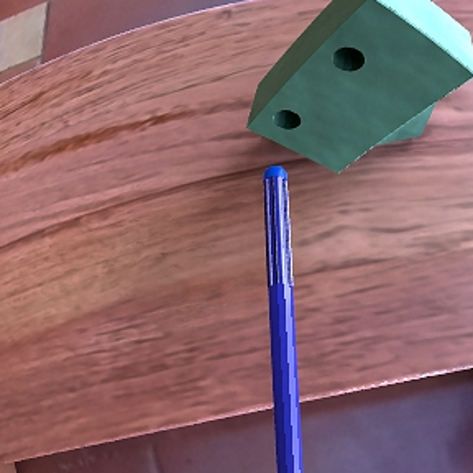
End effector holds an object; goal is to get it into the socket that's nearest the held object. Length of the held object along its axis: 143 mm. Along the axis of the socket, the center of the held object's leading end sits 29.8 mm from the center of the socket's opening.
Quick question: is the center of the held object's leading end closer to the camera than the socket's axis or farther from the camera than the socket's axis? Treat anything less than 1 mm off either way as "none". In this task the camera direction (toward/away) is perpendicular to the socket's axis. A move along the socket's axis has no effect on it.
Closer

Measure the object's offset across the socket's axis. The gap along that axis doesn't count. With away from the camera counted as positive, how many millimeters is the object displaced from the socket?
-7.5 mm

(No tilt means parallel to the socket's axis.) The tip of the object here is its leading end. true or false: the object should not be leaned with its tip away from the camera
false

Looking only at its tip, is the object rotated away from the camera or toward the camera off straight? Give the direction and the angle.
Toward the camera, 5°

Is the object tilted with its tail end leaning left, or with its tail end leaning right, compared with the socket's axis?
Right

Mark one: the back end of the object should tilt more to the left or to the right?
left
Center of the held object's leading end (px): [274, 170]
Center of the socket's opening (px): [287, 119]
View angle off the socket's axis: 44 degrees
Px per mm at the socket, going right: 3.0
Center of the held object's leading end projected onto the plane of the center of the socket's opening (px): [288, 104]
